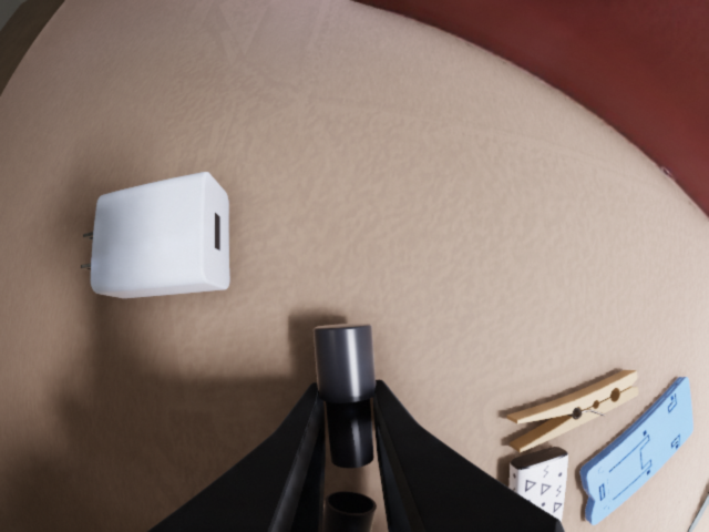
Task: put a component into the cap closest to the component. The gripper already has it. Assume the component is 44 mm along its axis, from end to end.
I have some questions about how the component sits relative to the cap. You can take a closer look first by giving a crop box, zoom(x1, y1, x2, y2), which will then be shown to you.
zoom(260, 282, 510, 532)
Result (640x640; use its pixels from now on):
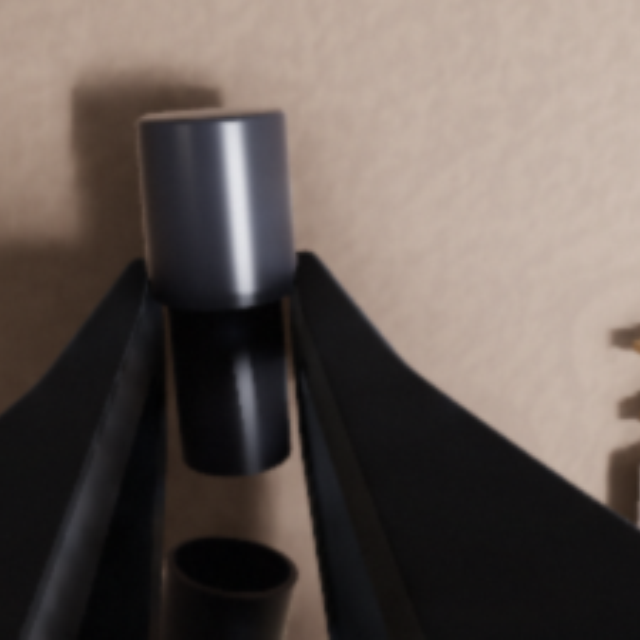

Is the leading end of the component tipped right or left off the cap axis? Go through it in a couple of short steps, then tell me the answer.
Leading end at (236, 452)
30 mm back along its center line: (219, 226)
If it were straight, that would be at (273, 225)
The difference has a component of 53.0 px left
At about 8.42 px/mm, that's 53.0 / 8.42 = 6.3 mm
Its rear end leans asin(6.3 / 30) = 12° that way, so its leading end points right
Final answer: right

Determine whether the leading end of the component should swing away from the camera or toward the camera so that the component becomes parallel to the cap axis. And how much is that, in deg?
toward, 5°

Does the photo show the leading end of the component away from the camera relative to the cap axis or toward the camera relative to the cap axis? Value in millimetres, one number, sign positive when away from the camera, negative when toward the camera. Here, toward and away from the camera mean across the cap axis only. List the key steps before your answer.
Leading end at (236, 452), cap at (232, 563)
Gap along the axis ≈ 18.1 mm
Pushed straight in, it lands at (215, 570)
Its miss has a component of 9.5 px toward the camera
Scale that way ≈ 3.5 px/mm
Offset = 9.5 / 3.5 = 2.7 mm
Final answer: -2.7

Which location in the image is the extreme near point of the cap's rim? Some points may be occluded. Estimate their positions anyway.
(227, 591)

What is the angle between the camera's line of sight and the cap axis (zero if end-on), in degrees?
61°

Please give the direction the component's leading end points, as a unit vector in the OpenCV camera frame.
[0.07, 0.99, -0.11]

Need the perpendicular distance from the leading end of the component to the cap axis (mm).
3.3 mm
